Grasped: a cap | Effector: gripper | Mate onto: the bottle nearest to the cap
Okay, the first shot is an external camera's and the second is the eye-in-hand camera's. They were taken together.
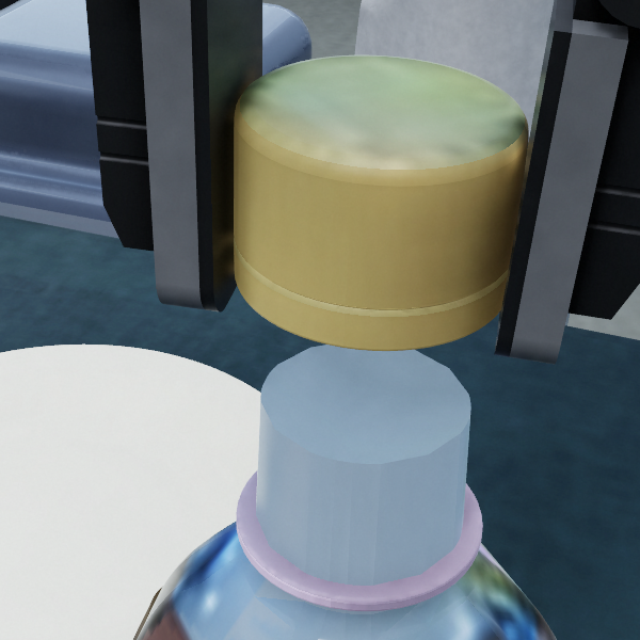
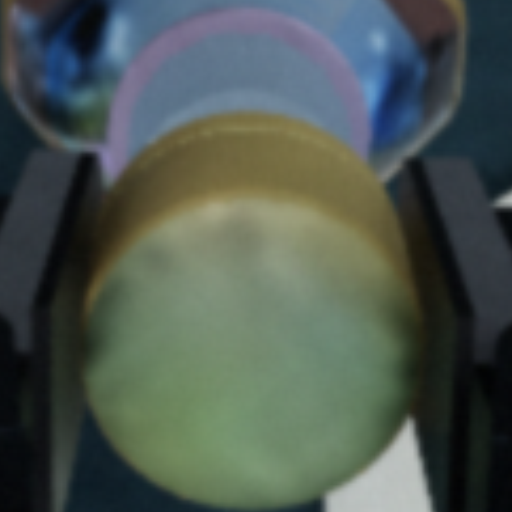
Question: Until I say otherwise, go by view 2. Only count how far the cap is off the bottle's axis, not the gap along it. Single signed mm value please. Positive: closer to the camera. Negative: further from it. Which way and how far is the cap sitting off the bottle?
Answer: 2
